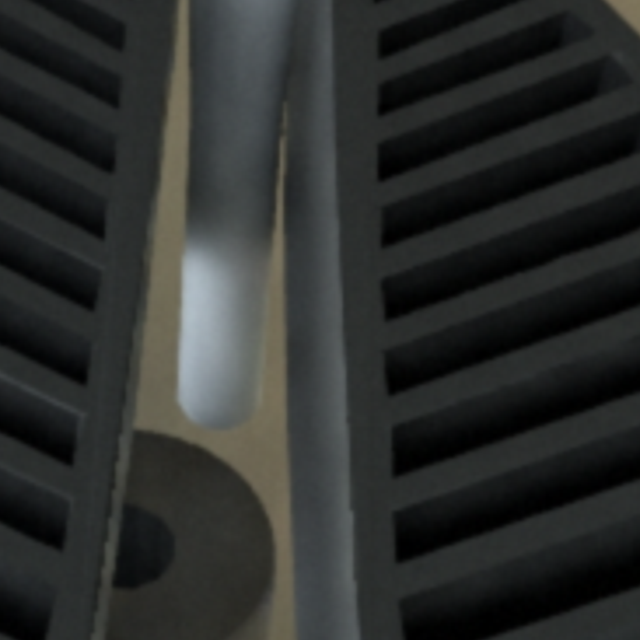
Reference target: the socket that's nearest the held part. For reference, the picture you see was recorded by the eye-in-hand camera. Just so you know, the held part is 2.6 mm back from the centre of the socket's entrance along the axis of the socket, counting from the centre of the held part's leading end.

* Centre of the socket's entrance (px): (121, 546)
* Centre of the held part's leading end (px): (219, 398)
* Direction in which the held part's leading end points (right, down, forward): [-0.06, 0.66, 0.75]
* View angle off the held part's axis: 37°
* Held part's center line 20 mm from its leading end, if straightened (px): (235, 136)
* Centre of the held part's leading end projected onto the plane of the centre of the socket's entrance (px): (217, 428)
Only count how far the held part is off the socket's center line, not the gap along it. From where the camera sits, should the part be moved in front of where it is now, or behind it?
in front
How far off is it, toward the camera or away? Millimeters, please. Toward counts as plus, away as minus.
-8.4 mm
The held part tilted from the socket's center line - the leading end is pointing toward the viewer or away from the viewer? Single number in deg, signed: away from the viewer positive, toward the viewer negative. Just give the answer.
4
